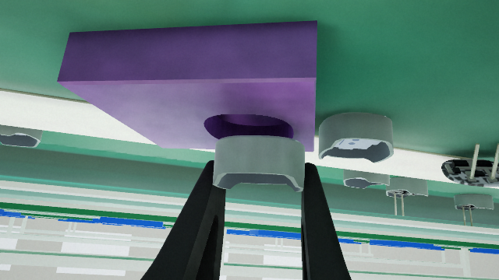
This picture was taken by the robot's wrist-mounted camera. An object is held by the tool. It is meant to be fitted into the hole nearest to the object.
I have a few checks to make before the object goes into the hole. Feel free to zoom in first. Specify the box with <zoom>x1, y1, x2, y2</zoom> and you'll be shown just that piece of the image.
<zoom>120, 20, 340, 240</zoom>
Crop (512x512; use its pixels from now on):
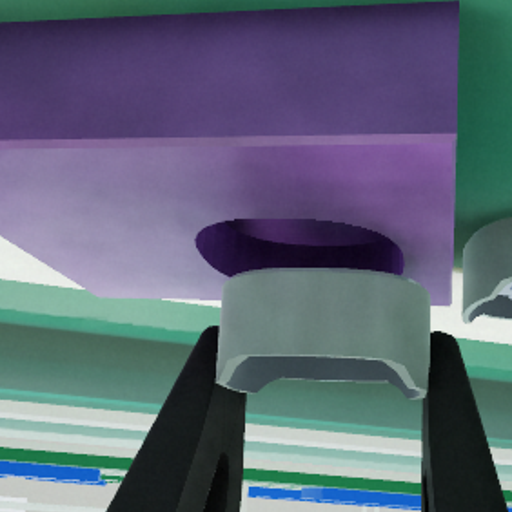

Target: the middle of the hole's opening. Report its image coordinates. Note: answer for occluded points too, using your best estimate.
(301, 260)

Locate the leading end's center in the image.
(328, 294)

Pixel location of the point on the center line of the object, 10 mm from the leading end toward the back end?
(324, 374)

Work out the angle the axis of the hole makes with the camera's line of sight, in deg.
72°

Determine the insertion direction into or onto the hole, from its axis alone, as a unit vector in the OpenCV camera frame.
[0.07, -0.96, 0.28]

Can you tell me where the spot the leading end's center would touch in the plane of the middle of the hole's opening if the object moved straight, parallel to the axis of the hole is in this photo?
(330, 257)

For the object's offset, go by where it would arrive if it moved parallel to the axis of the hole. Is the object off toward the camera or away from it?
toward

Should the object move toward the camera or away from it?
away

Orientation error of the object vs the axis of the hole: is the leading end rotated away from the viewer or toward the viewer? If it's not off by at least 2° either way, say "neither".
toward

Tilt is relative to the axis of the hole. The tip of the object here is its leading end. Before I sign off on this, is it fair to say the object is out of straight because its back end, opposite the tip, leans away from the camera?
Yes

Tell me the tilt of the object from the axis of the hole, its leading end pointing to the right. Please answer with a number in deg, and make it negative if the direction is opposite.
-2

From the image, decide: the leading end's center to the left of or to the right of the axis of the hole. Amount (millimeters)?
right, 3.6 mm

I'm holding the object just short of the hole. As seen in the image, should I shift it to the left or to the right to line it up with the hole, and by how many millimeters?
To the left, 3.6 mm
